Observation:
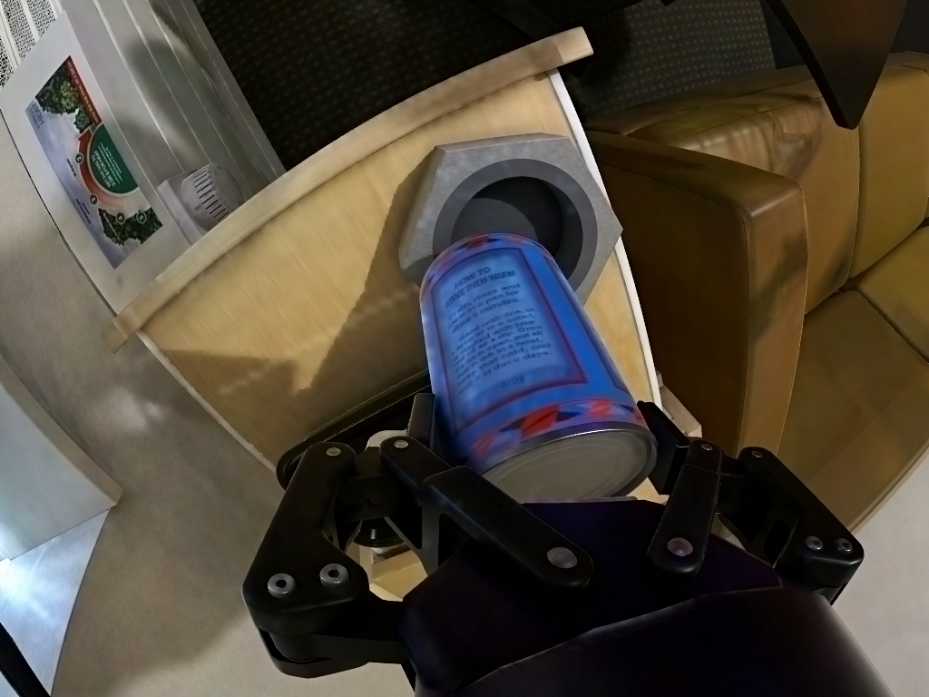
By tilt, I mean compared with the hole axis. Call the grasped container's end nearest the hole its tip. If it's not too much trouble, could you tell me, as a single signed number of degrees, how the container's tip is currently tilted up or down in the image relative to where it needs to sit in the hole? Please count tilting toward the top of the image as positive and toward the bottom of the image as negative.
+12.7°

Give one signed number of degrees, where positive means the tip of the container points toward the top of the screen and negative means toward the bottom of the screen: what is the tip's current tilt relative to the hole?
12.7

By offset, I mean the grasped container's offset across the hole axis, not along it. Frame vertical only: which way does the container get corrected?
Toward the top

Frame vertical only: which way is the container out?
Toward the bottom

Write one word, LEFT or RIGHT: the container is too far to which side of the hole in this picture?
LEFT

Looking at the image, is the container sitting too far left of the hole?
Yes

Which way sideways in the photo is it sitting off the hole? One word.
left
